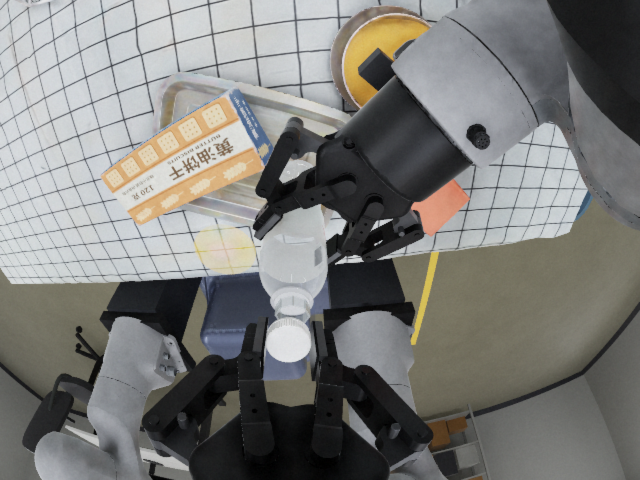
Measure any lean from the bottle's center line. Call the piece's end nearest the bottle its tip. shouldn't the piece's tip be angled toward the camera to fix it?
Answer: yes
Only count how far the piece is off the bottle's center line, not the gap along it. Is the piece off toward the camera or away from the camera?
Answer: away from the camera
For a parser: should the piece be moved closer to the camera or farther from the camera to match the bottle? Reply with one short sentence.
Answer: It should be moved closer to the camera.
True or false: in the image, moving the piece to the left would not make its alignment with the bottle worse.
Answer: False
